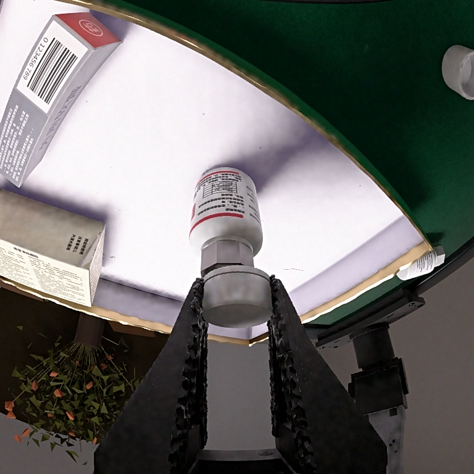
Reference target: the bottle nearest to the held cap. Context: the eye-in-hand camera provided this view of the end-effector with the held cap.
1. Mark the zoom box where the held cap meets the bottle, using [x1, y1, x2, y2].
[170, 220, 290, 340]
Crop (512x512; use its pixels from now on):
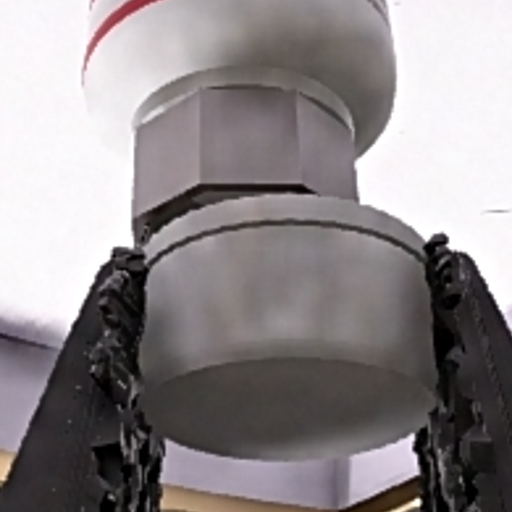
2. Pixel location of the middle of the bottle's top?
(244, 245)
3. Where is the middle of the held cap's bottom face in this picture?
(286, 273)
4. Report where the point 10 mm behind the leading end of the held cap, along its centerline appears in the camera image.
(287, 364)
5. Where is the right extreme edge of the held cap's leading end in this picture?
(435, 269)
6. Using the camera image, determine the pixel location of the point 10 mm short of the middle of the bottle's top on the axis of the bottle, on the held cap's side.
(247, 333)
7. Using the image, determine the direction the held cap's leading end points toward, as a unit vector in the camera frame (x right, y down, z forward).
[-0.01, -0.76, 0.65]
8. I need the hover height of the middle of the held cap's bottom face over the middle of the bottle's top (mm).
3
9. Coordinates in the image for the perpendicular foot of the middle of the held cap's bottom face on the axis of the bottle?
(245, 275)
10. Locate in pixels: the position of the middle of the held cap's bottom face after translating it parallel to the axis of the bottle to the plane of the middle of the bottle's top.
(284, 243)
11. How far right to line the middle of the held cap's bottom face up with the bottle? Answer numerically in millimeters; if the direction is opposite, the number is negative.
-4
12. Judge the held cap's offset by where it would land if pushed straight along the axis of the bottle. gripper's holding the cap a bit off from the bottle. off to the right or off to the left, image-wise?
to the right
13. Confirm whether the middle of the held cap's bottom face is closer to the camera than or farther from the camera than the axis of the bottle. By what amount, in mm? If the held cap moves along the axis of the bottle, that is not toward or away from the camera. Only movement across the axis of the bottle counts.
0 mm
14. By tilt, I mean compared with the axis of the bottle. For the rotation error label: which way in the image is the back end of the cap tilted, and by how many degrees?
Left, 2.0°
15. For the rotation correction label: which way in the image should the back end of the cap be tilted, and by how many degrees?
Right, 2.0°
